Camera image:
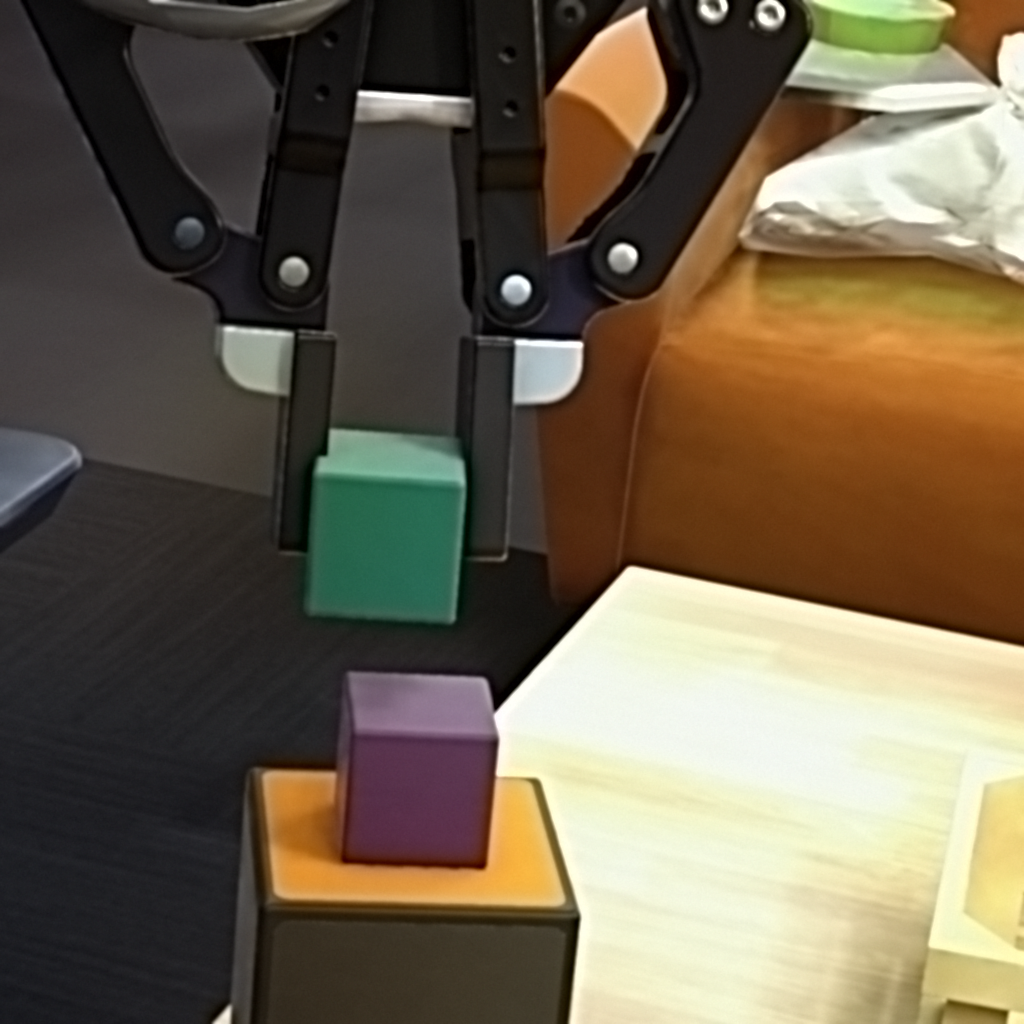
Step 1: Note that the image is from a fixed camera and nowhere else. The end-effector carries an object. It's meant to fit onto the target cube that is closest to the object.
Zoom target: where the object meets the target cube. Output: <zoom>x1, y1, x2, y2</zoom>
<zoom>160, 400, 580, 820</zoom>
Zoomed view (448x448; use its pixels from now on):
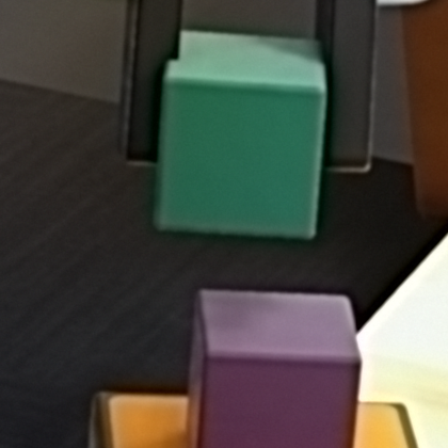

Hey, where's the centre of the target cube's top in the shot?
(278, 323)

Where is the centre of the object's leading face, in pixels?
(234, 207)

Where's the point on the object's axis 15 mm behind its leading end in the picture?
(240, 119)

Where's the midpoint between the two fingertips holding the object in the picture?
(240, 152)

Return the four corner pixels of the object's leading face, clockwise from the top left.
(158, 175), (311, 185), (313, 241), (153, 230)

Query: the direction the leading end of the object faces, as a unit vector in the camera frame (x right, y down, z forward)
[-0.08, 0.94, 0.32]

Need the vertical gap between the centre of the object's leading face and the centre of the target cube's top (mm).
16

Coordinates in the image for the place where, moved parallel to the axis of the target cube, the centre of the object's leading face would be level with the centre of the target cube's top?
(226, 300)

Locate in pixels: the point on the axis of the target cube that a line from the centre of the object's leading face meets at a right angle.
(287, 228)

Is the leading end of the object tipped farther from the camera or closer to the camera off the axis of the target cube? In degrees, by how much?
1° closer

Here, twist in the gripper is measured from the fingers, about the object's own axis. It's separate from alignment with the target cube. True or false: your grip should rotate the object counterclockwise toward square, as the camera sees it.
True

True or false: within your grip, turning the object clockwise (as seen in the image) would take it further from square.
True

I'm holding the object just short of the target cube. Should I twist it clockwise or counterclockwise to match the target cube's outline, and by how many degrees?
Counterclockwise, 4 degrees.

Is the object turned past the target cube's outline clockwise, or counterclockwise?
clockwise

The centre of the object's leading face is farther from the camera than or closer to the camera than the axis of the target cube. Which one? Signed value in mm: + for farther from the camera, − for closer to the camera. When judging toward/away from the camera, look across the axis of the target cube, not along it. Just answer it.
7
